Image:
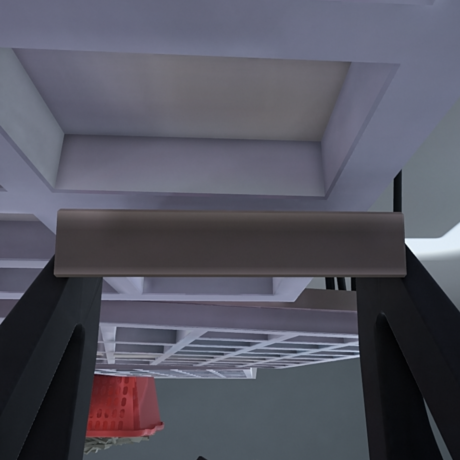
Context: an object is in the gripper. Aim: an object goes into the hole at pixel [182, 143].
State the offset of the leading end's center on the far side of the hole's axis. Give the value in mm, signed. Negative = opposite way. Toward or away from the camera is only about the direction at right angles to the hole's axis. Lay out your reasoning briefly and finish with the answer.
Leading end at [231, 224], hole at [182, 143]
Gap along the axis ≈ 8.1 mm
Pushed straight in, it lands at [232, 186]
Its miss has a component of 40.5 px to the far side
Scale that way ≈ 2.62 px/mm
Offset = 40.5 / 2.62 = 15.5 mm
So: 15.5
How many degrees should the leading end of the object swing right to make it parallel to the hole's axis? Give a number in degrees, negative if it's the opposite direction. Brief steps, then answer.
Leading end at [231, 224]
10 mm back along its center line: [231, 276]
If it were straight, that would be at [230, 275]
The difference has a component of 1.4 px right
At about 5.35 px/mm, that's 1.4 / 5.35 = 0.3 mm
Its rear end leans asin(0.3 / 10) = 2° that way, so its leading end points left
So: 2
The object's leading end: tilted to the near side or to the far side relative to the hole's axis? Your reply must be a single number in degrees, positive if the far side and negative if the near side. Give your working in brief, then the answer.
If it were straight, the object would be seen about 69° from end-on
It's seen about 83° from end-on
Its rear end leans 83 - 69 = 14° to the far side, so its leading end points to the near side
So: -14
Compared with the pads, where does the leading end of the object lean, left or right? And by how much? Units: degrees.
1 degree left
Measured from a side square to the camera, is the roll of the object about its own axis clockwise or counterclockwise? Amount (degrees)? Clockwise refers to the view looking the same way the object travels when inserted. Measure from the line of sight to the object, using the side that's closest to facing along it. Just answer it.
2 degrees clockwise
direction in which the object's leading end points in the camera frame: [0.00, -0.99, 0.13]
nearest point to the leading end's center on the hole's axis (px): [179, 187]
